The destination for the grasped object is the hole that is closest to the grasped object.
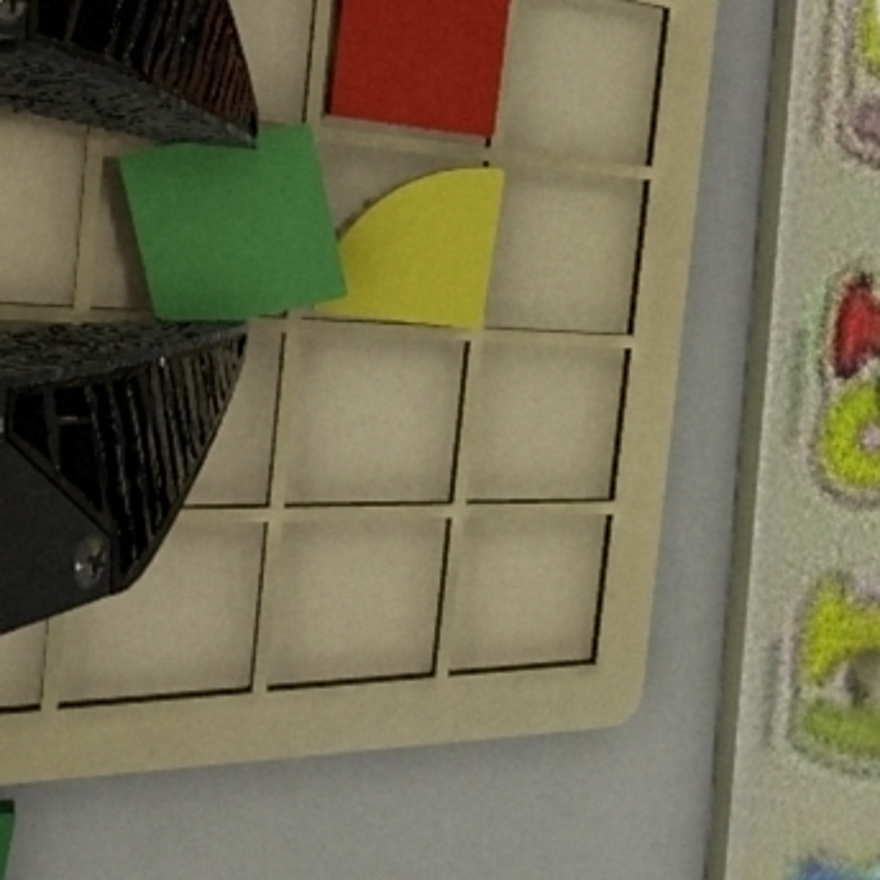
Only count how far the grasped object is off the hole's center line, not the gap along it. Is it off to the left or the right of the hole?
right
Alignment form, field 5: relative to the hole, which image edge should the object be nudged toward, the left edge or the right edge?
Left edge
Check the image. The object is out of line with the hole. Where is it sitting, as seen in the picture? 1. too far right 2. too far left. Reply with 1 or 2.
1
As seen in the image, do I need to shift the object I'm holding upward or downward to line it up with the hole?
upward
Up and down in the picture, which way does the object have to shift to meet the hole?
Up
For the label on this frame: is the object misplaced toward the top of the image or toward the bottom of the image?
Bottom
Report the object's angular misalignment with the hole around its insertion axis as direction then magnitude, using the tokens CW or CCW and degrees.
CCW 17
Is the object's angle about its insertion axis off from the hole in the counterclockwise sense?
Yes.
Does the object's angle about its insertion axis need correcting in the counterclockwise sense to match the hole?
No.
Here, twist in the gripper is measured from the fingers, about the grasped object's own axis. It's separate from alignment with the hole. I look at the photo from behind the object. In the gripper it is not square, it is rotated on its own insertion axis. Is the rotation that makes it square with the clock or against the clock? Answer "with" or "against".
with
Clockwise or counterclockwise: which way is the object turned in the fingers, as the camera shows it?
counterclockwise
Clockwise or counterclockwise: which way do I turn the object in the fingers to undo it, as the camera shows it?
clockwise
